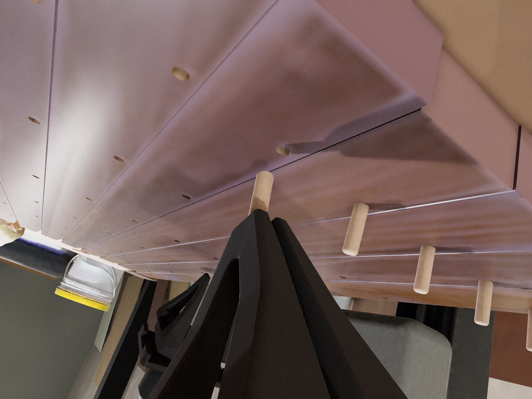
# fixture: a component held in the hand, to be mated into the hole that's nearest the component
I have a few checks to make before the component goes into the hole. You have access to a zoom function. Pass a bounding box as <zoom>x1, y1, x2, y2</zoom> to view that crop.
<zoom>200, 110, 320, 230</zoom>
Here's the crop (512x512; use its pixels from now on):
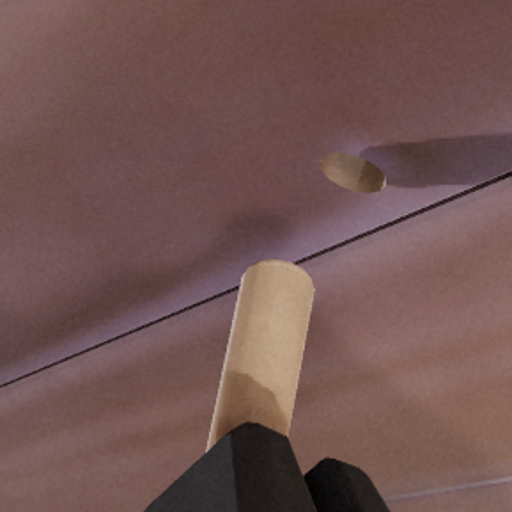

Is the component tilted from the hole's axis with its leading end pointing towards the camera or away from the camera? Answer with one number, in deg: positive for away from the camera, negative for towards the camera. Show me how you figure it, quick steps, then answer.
If it were straight, the component would be seen about 66° from end-on
It's seen about 61° from end-on
Its tail end leans 66 - 61 = 5° towards the camera, so its leading end points away from the camera
=> 5

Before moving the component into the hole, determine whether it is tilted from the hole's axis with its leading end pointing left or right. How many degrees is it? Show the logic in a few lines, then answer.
Leading end at (279, 275)
10 mm back along its center line: (257, 390)
If it were straight, that would be at (237, 389)
The difference has a component of 19.2 px right
At about 13.4 px/mm, that's 19.2 / 13.4 = 1.4 mm
Its tail end leans asin(1.4 / 10) = 8° that way, so its leading end points left
=> 8° left

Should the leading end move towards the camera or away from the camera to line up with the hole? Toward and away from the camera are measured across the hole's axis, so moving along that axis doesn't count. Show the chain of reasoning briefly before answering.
Leading end at (279, 275), hole at (353, 173)
Gap along the axis ≈ 9.2 mm
Pushed straight in, it lands at (316, 175)
Its miss has a component of 15.2 px away from the camera
Scale that way ≈ 6.15 px/mm
Offset = 15.2 / 6.15 = 2.5 mm
=> towards
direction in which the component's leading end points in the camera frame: [0.17, -0.89, 0.43]
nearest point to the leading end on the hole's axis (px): (316, 274)
